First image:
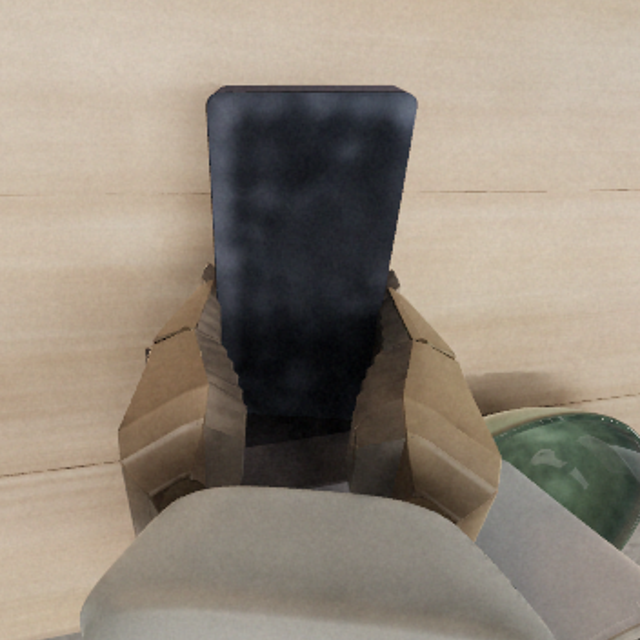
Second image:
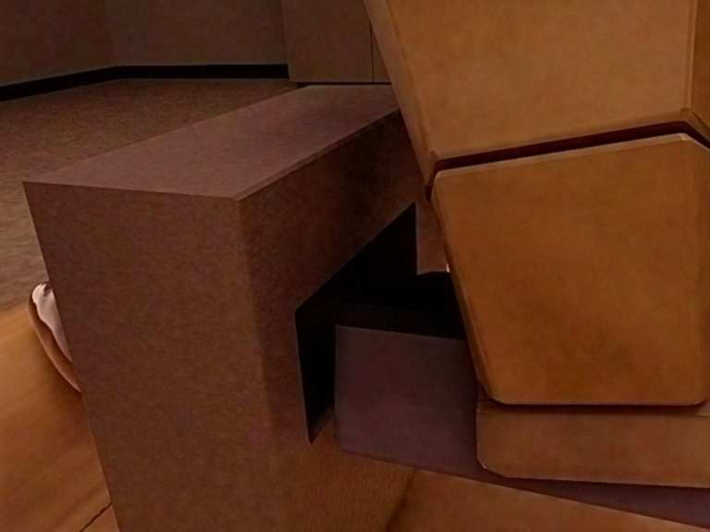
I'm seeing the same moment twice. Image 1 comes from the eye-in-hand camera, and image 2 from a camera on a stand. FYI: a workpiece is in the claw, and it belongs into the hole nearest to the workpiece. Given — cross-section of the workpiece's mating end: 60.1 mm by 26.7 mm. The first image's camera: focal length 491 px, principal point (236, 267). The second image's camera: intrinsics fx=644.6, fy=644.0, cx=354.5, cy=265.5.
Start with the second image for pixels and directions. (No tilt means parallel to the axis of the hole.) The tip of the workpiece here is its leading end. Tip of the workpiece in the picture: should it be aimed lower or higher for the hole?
higher

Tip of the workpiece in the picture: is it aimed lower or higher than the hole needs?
lower

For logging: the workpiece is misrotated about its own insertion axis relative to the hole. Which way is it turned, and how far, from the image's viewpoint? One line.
clockwise 18 degrees

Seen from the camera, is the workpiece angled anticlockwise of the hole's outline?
No

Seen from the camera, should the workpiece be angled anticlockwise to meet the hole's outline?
Yes

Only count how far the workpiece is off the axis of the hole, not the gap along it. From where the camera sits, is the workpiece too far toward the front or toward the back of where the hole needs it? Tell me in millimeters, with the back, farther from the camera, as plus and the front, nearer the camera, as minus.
+1.6 mm

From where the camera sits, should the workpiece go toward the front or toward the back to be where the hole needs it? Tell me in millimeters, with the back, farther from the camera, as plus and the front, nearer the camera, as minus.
-1.6 mm

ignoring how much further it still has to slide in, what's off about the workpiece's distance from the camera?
it's too far

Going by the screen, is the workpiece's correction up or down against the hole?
The correction is up on the screen.

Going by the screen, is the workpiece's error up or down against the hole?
The error is down on the screen.
